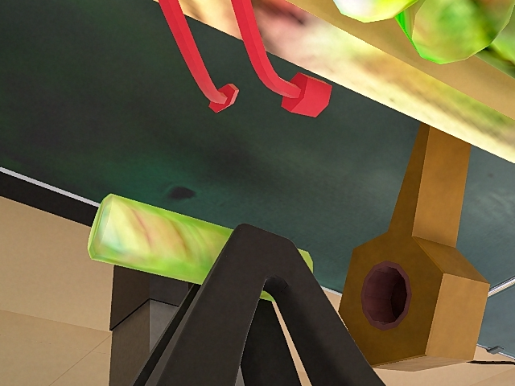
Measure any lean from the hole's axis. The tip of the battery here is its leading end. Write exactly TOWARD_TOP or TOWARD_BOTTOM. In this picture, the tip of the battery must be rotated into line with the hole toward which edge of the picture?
TOWARD_TOP

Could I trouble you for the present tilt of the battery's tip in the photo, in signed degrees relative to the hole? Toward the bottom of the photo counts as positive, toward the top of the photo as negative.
+3°

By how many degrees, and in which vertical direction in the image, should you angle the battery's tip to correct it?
3° up

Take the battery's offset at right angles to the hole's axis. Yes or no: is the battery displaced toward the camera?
No

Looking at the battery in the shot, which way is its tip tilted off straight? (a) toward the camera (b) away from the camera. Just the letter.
a
